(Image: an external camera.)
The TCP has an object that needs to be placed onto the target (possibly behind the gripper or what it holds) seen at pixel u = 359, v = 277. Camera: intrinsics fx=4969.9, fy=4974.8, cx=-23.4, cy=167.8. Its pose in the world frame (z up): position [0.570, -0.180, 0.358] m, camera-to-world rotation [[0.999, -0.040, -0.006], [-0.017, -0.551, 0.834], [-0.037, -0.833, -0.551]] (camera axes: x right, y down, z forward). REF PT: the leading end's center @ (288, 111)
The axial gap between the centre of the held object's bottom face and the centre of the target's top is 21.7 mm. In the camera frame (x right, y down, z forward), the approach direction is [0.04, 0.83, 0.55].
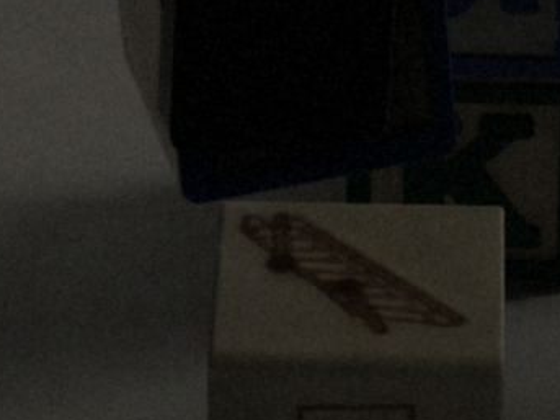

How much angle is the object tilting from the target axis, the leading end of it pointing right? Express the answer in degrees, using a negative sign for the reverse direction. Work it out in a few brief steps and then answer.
Leading end at (288, 111)
10 mm back along its center line: (280, 26)
If it were straight, that would be at (288, 28)
The difference has a component of 8.2 px left
At about 9.92 px/mm, that's 8.2 / 9.92 = 0.8 mm
Its rear end leans asin(0.8 / 10) = 5° that way, so its leading end points right
Answer: 5
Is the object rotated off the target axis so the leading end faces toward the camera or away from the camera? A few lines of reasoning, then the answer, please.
Leading end at (288, 111)
10 mm back along its center line: (280, 26)
If it were straight, that would be at (288, 28)
The difference has a component of 2.4 px away from the camera
At about 5.24 px/mm, that's 2.4 / 5.24 = 0.5 mm
Its rear end leans asin(0.5 / 10) = 3° that way, so its leading end points toward the camera
Answer: Toward
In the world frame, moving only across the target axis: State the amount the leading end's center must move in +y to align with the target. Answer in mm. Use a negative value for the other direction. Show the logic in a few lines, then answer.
Move right ≈ 7.3 mm, along [1.00, -0.08, 0.00]
Move away from the camera ≈ 1.7 mm, along [0.08, 1.00, 0.00]
y: 7.3 × -0.08 + 1.7 × 1.0 = 1.1 mm
Answer: 1.1
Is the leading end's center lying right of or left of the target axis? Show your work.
Leading end at (288, 111), target at (359, 277)
Gap along the axis ≈ 21.7 mm
Pushed straight on, it lands at (288, 286)
Its miss has a component of 70.3 px left
Scale that way ≈ 9.58 px/mm
Offset = 70.3 / 9.58 = 7.3 mm
Answer: Left
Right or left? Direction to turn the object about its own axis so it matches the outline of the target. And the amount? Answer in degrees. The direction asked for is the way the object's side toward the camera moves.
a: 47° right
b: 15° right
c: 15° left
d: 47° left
c
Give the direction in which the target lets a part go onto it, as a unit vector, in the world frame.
[0.00, 0.00, -1.00]
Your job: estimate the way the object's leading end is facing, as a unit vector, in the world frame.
[0.08, -0.05, -1.00]
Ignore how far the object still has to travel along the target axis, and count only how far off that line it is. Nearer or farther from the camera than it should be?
nearer
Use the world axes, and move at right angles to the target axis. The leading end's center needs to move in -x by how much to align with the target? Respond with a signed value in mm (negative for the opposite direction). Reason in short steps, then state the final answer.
Move right ≈ 7.3 mm, along [1.00, -0.08, 0.00]
Move away from the camera ≈ 1.7 mm, along [0.08, 1.00, 0.00]
x: 7.3 × 1.0 + 1.7 × 0.08 = 7.4 mm
Answer: -7.4
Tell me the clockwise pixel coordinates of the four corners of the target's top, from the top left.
(219, 194), (506, 200), (506, 364), (205, 357)
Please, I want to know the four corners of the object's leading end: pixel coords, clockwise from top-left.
(125, 68), (386, 19), (459, 156), (184, 209)
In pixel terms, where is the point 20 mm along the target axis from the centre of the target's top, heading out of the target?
(360, 116)
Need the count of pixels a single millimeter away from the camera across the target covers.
5.5
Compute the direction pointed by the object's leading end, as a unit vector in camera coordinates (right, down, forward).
[0.12, 0.86, 0.50]
